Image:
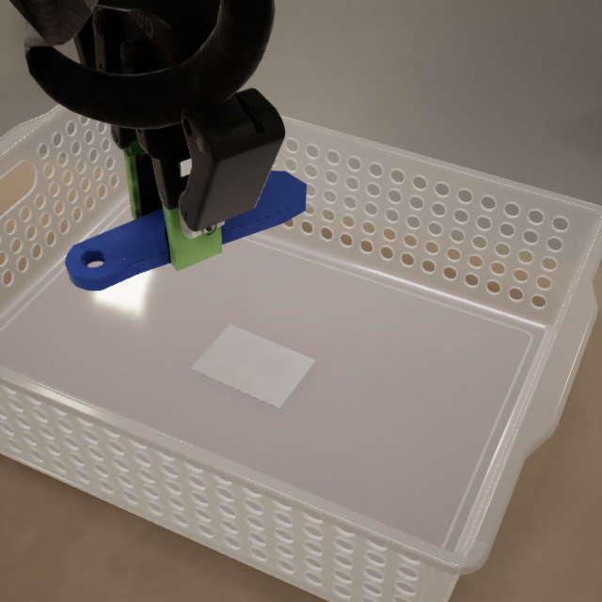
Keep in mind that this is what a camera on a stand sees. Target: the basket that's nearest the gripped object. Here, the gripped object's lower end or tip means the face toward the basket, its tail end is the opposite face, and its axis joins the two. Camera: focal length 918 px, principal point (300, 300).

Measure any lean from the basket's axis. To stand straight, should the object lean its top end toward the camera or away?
away
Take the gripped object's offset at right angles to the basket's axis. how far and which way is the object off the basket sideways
20.5 mm left
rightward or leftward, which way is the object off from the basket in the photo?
leftward
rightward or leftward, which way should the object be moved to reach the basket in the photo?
rightward
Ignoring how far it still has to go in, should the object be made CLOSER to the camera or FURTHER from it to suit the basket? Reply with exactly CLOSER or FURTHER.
CLOSER
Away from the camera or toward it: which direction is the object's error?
Away from the camera.
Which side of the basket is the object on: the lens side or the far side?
the far side
